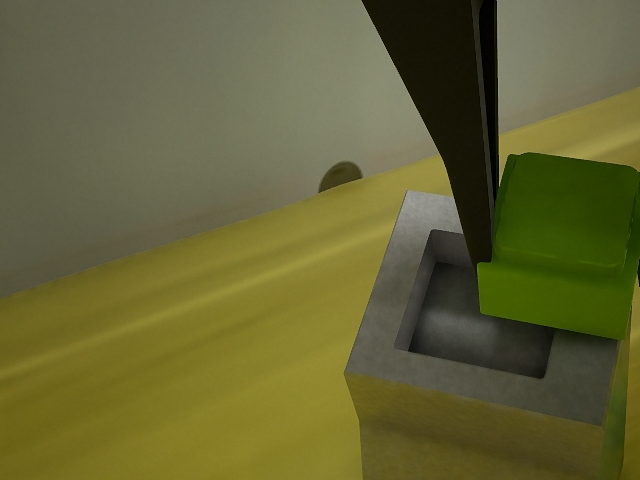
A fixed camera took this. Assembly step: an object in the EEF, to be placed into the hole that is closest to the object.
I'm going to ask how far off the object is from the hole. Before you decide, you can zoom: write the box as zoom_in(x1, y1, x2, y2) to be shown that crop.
zoom_in(270, 110, 640, 480)
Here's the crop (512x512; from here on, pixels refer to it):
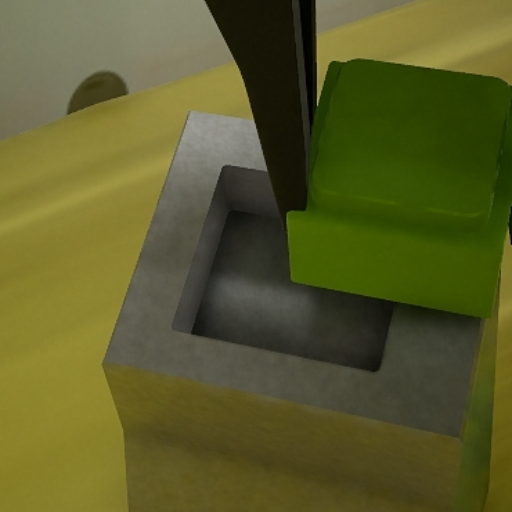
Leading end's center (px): [406, 219]
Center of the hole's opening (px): [296, 262]
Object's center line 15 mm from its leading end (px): [409, 166]
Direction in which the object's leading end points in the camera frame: [0.17, 0.57, 0.80]
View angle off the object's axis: 33°
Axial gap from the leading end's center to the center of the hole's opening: 0.8 mm
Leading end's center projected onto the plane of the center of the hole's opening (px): [406, 221]
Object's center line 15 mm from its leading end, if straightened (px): [409, 166]
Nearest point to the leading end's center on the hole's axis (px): [296, 259]
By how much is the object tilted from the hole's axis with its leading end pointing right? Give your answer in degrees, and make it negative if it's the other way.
0
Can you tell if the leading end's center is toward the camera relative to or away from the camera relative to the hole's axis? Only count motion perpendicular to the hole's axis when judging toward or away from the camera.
Away
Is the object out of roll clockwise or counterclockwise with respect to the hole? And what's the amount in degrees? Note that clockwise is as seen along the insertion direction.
0°
